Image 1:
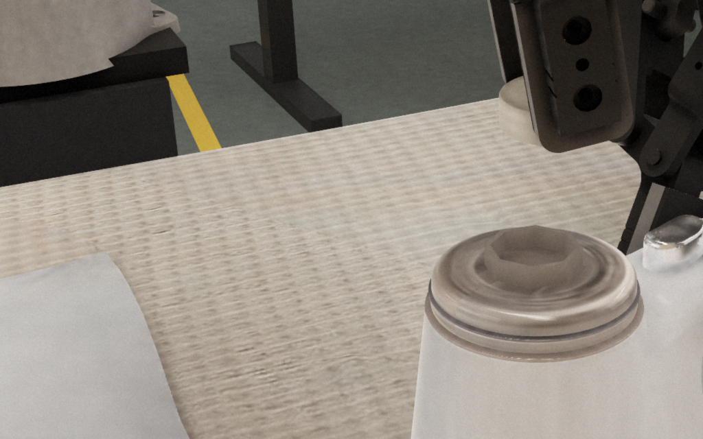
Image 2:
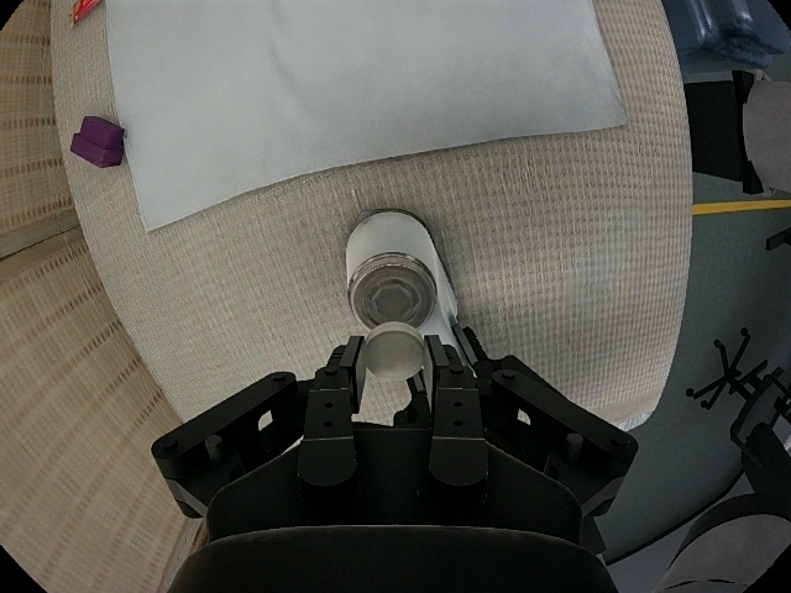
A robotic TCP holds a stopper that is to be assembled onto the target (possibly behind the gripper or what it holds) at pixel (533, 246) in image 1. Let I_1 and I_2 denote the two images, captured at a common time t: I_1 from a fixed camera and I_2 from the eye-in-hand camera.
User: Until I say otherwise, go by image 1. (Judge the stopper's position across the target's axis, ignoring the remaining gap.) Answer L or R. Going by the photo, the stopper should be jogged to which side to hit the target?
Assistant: L

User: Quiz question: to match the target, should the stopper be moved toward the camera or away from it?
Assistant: Toward it

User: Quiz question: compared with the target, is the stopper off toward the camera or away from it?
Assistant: Away from it
